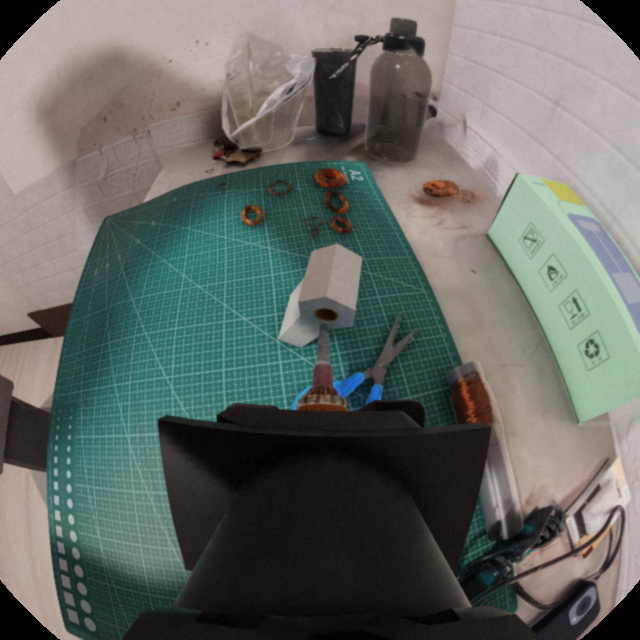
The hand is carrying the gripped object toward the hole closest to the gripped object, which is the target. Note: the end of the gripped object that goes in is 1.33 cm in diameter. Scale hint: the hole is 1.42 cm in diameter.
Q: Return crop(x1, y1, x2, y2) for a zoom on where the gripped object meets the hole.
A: crop(260, 280, 370, 390)
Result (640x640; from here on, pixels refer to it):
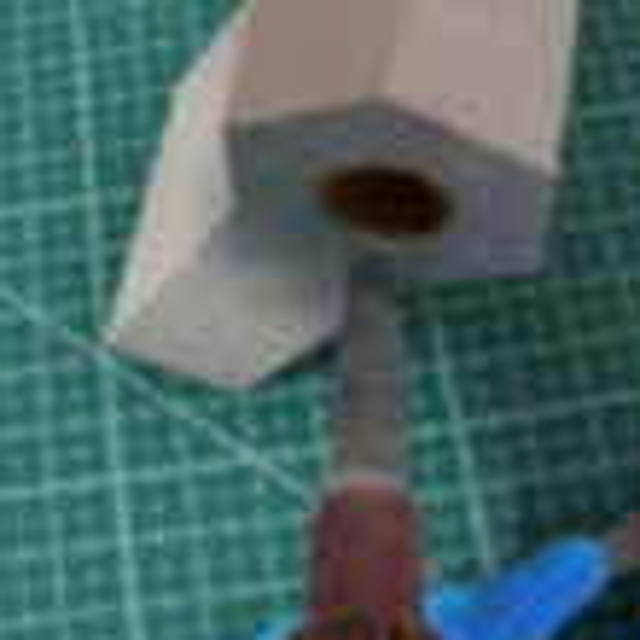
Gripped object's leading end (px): (371, 261)
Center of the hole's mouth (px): (386, 202)
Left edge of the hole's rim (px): (327, 191)
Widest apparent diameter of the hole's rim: 118 px
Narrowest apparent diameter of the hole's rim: 61 px
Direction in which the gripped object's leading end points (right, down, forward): [0.02, -0.87, 0.50]
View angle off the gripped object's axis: 61 degrees
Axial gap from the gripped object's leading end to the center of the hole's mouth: 5.1 mm
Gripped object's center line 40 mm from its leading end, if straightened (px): (308, 572)
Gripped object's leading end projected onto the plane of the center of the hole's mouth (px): (378, 226)
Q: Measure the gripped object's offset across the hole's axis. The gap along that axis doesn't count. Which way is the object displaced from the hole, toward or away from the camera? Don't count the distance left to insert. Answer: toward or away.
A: away
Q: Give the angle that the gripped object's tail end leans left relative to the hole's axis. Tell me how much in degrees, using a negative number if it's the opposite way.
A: -9
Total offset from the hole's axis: 5.8 mm
